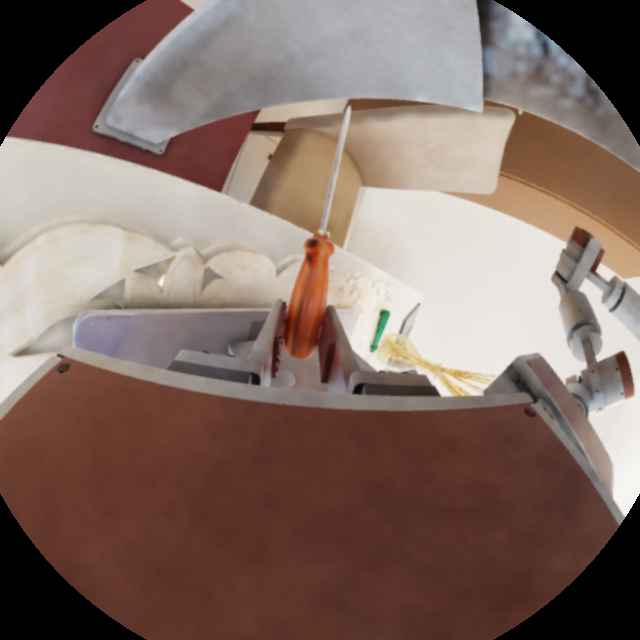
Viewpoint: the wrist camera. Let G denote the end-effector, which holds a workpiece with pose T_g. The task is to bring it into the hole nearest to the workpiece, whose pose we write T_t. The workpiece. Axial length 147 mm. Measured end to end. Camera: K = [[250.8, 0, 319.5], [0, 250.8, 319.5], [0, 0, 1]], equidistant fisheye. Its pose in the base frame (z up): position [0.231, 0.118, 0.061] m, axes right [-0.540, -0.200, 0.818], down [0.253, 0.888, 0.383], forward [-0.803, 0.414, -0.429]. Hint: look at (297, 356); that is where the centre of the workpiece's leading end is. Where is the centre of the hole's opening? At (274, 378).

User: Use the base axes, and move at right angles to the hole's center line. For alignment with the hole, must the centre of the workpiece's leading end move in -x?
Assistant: No

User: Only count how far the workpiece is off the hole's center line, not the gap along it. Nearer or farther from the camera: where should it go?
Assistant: nearer

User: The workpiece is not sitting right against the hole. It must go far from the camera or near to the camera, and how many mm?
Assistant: Near to the camera, by 3.7 mm.

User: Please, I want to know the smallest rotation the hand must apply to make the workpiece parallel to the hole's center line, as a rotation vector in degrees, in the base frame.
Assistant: [-5, 0, 8]

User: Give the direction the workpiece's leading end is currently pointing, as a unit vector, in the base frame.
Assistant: [0.14, 0.99, 0.09]

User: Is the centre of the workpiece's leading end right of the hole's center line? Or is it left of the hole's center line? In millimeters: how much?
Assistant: Right, 11.2 mm

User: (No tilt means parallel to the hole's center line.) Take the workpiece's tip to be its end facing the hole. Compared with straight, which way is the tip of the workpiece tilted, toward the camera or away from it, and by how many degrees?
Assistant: Toward the camera, 9°

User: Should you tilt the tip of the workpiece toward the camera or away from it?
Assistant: away

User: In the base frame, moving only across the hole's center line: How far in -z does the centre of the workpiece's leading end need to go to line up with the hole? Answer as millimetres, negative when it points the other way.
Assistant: 7.1
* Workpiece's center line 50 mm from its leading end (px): (314, 268)
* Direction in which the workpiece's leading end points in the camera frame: [-0.20, 0.95, 0.26]
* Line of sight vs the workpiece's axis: 66°
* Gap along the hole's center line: 15.3 mm
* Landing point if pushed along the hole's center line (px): (293, 377)
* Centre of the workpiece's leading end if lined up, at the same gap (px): (277, 356)
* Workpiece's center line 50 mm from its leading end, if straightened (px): (314, 270)
